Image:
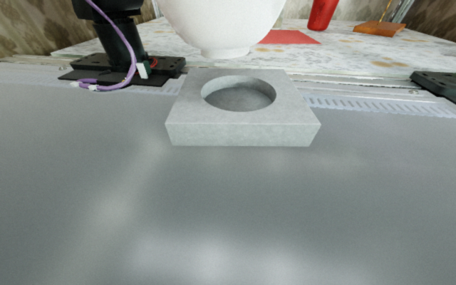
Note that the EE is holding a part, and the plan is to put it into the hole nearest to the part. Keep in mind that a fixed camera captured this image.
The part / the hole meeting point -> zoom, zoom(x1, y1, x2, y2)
zoom(130, 0, 330, 200)
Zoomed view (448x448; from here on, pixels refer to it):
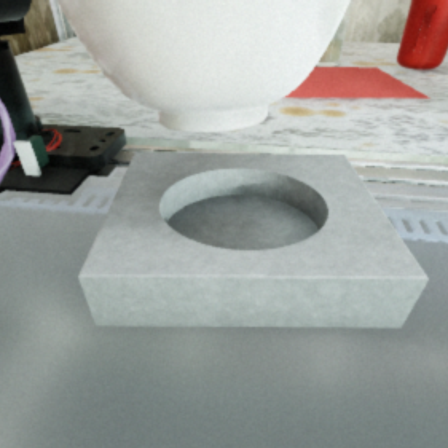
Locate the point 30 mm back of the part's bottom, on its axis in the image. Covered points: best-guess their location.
(208,35)
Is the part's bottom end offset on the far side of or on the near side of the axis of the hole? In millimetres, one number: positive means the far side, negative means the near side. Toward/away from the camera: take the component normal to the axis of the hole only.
11.6
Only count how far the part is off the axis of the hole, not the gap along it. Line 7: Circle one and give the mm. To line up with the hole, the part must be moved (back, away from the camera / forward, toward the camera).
Forward, toward the camera, 11.6 mm
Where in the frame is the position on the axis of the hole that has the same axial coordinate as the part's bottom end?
(248,127)
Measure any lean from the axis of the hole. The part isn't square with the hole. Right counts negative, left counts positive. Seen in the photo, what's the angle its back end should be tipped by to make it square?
-3°
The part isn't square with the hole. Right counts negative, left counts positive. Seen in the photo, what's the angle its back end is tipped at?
3°
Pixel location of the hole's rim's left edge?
(160,200)
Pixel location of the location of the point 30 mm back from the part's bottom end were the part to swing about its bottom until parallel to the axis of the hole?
(212,35)
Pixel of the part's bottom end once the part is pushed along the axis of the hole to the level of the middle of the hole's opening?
(213,191)
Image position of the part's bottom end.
(213,118)
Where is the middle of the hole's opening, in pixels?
(243,202)
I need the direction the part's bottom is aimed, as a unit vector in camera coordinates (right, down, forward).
[0.04, 0.74, 0.67]
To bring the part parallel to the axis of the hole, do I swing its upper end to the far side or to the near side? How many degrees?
near side, 3 degrees
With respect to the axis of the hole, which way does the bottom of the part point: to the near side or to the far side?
near side
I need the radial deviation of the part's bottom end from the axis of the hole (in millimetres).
19.8 mm
